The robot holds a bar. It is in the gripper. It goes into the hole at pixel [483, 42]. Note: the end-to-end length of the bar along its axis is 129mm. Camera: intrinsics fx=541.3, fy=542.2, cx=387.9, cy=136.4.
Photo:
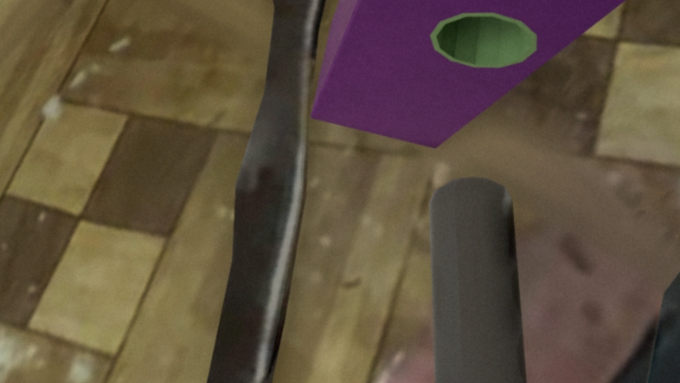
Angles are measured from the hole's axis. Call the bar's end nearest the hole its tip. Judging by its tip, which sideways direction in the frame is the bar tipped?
Left
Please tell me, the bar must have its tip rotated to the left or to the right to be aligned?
To the right.
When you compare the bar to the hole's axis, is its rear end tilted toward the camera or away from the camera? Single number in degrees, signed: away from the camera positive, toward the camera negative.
+4
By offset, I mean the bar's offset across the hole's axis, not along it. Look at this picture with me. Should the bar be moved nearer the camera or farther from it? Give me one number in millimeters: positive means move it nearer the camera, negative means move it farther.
+21.1 mm
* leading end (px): (469, 178)
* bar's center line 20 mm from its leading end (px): (474, 263)
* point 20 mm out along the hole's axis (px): (473, 126)
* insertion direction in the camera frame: [0.16, -0.93, 0.33]
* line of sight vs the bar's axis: 78°
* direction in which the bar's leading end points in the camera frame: [0.00, -0.96, 0.29]
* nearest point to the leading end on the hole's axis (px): (471, 149)
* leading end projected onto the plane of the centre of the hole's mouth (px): (480, 85)
